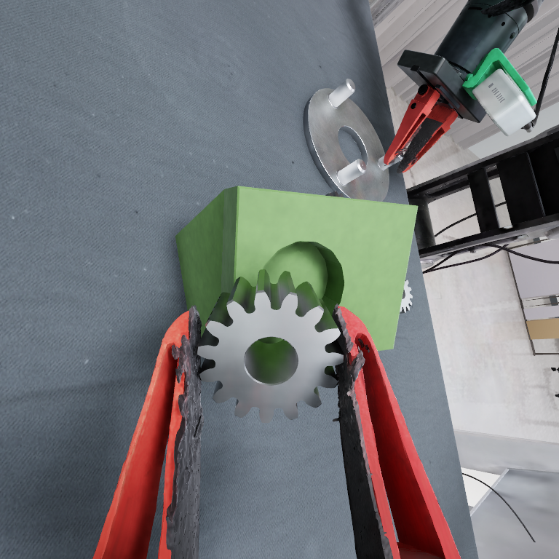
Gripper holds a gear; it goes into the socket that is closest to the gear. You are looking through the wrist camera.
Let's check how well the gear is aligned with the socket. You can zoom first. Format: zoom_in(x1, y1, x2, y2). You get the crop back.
zoom_in(60, 170, 380, 490)
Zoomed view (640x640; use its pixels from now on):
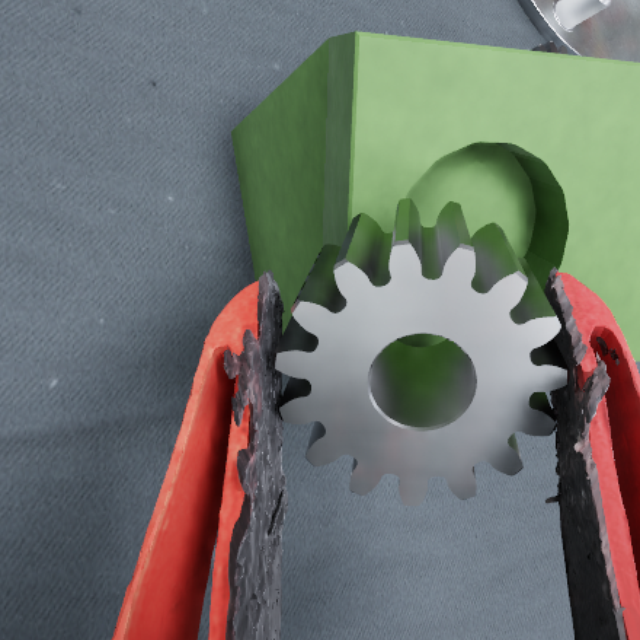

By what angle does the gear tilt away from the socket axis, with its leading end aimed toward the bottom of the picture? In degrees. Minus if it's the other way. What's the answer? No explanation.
-0.8

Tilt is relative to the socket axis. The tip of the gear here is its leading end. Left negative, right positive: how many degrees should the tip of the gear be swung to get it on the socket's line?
-19.9°

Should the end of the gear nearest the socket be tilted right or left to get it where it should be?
left

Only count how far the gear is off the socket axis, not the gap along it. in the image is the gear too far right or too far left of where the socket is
too far left

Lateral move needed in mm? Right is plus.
23 mm

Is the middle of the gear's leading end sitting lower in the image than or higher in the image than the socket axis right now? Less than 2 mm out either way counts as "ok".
lower

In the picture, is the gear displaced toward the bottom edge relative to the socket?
Yes

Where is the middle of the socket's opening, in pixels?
(485, 239)

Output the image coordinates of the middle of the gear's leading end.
(421, 309)

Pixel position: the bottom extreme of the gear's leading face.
(421, 410)

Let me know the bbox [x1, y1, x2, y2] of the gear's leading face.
[306, 197, 535, 409]

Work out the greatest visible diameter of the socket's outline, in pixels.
195 px

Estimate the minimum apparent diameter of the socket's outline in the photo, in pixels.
168 px

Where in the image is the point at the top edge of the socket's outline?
(488, 141)

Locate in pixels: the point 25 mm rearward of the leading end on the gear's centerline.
(422, 380)

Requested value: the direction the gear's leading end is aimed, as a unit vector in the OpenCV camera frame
[-0.04, -0.26, 0.96]

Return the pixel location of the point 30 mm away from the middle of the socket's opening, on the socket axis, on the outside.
(561, 283)

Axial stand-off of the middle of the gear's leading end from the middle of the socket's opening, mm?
19 mm

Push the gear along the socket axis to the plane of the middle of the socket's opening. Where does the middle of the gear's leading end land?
(390, 277)

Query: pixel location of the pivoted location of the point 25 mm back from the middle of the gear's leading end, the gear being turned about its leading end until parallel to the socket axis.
(480, 372)
